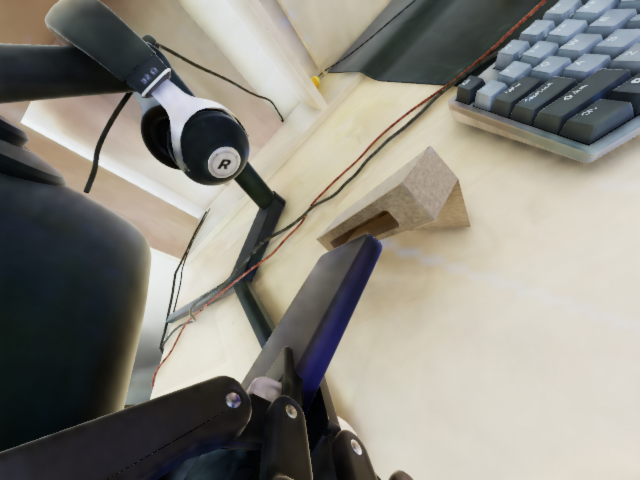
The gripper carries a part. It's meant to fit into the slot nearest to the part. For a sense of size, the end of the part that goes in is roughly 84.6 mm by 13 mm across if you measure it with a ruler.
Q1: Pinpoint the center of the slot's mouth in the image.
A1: [356, 235]

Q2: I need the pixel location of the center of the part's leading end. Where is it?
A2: [346, 248]

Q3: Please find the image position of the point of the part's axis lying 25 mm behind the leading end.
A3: [331, 275]

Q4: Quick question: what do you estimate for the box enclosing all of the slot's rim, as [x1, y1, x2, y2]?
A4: [330, 212, 398, 250]

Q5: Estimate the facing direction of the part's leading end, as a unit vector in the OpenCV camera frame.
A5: [0.50, -0.77, 0.40]

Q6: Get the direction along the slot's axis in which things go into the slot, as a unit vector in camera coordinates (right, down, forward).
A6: [0.60, -0.67, 0.44]

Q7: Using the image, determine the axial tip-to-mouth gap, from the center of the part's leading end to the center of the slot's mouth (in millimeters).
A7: 16.2

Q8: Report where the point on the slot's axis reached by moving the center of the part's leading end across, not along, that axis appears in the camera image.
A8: [345, 248]

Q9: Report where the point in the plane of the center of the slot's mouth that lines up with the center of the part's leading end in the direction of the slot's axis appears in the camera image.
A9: [357, 234]

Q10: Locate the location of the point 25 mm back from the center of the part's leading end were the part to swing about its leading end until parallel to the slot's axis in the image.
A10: [327, 272]

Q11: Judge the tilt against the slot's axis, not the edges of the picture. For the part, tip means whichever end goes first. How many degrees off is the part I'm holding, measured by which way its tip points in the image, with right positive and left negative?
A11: -8°

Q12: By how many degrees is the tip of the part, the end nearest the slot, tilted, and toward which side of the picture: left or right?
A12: 8° to the left

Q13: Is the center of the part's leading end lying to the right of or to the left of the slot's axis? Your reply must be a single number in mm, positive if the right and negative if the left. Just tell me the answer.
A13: 0.4

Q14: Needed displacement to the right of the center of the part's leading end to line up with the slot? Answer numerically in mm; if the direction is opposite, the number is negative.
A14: -0.4

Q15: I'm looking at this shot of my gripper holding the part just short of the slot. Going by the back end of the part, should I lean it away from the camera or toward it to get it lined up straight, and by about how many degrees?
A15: Toward the camera, 3°

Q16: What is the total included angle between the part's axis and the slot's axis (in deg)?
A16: 9
